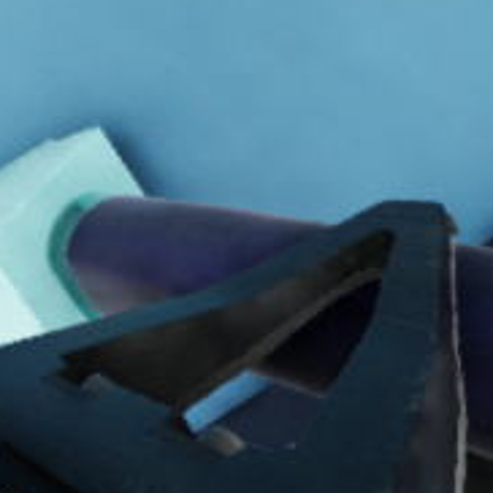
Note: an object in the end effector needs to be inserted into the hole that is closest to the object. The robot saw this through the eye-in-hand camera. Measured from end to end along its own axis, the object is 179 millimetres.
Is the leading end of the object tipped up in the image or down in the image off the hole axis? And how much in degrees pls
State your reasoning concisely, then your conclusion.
Leading end at [115, 255]
50 mm back along its center line: [248, 289]
If it were straight, that would be at [264, 226]
The difference has a component of 57.9 px down in the image
At about 4.61 px/mm, that's 57.9 / 4.61 = 12.6 mm
Its tail end leans asin(12.6 / 50) = 15° that way, so its leading end points up in the image
Final answer: up, 15°

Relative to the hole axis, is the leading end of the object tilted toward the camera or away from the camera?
away

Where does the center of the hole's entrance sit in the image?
[101, 258]

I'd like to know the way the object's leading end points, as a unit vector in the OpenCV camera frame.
[-0.59, 0.01, 0.81]

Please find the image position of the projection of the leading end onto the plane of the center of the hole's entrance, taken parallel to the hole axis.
[101, 258]
